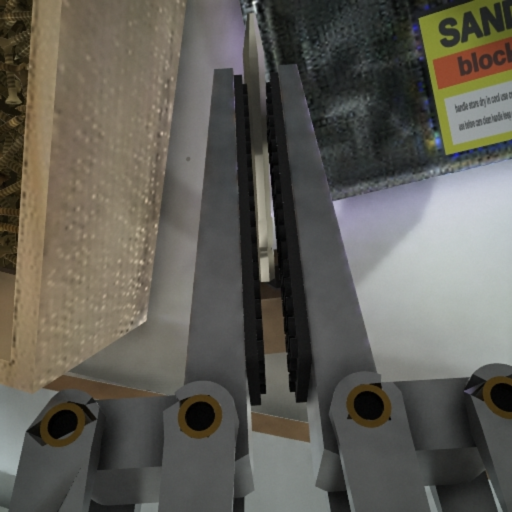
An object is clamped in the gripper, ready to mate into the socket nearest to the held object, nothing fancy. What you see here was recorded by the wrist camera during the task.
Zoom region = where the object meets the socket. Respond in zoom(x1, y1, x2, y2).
zoom(190, 160, 330, 300)
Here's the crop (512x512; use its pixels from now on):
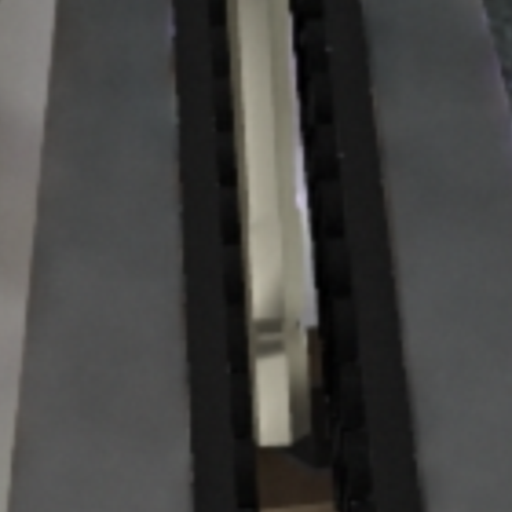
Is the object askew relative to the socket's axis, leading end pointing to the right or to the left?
left
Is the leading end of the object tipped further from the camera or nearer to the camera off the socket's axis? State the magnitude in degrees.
14 degrees nearer
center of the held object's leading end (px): (274, 425)
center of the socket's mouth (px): (334, 424)
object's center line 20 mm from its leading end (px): (262, 208)
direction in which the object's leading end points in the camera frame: [0.05, 0.86, 0.51]
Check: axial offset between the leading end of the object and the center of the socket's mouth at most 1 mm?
yes
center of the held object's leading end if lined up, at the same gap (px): (333, 418)
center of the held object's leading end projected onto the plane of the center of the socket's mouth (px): (275, 432)
